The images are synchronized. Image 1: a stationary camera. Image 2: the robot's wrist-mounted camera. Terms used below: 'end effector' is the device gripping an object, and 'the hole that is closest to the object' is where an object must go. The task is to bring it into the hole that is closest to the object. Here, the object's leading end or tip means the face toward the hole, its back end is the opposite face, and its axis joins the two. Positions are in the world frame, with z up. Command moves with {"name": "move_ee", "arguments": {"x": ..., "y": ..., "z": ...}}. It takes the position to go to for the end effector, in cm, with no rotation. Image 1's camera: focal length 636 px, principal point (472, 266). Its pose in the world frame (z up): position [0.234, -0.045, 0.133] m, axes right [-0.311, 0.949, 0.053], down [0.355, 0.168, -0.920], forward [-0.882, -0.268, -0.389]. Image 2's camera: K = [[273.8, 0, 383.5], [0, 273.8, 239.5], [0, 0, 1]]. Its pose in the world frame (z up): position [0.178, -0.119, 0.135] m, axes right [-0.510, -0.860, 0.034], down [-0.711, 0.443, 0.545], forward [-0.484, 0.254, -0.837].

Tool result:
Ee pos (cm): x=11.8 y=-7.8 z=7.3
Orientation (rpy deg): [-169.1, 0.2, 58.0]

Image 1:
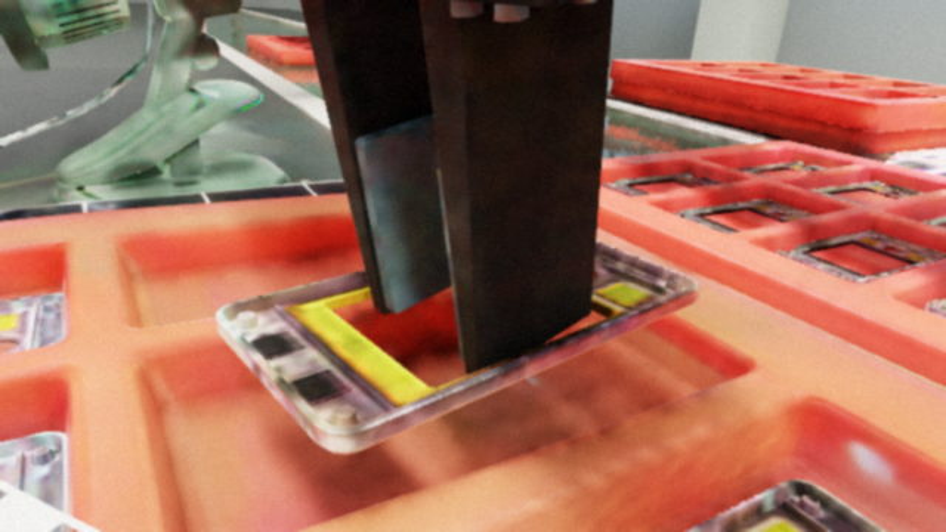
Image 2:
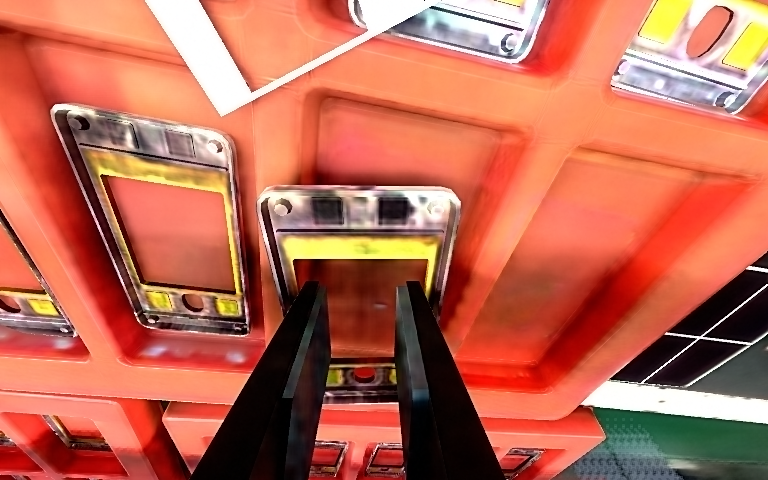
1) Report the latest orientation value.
[-169.1, 0.2, 58.0]

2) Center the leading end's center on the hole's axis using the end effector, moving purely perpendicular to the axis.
{"name": "move_ee", "arguments": {"x": 11.5, "y": -8.3, "z": 7.3}}
